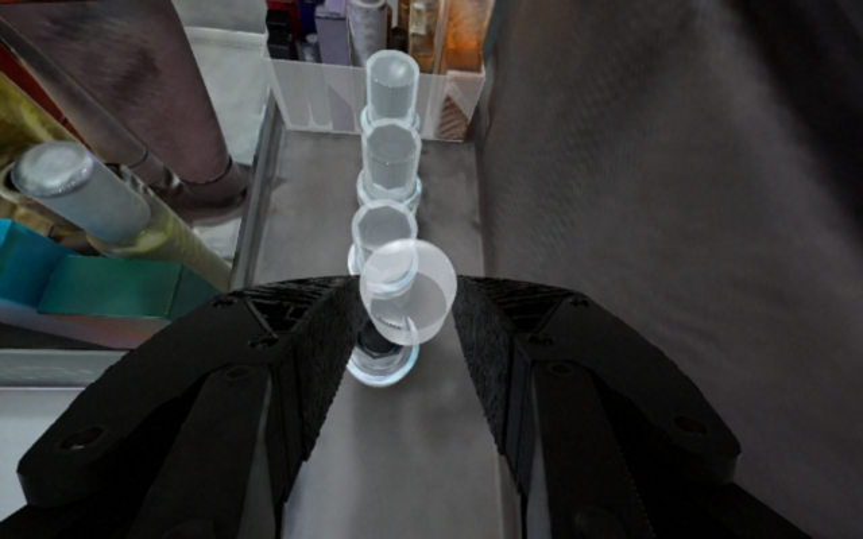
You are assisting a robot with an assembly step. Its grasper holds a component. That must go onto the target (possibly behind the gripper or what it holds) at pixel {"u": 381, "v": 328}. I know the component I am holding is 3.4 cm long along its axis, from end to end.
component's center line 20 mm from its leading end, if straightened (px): (413, 292)
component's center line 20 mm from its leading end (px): (408, 293)
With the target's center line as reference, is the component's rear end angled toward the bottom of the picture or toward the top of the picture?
down
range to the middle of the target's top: 15.2 cm
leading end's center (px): (408, 307)
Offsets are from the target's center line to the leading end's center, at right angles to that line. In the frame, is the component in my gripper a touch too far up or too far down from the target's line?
up
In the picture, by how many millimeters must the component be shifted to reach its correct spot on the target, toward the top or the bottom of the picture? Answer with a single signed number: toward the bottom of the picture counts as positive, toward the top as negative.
+7 mm
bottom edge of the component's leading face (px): (407, 345)
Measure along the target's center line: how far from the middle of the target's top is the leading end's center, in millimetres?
Unclear when looking along the axis: about 5 to 22 mm. A side view would settle it.
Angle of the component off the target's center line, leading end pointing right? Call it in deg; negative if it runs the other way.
5
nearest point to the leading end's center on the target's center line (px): (381, 323)
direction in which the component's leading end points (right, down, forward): [-0.06, 0.34, 0.94]
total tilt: 5°
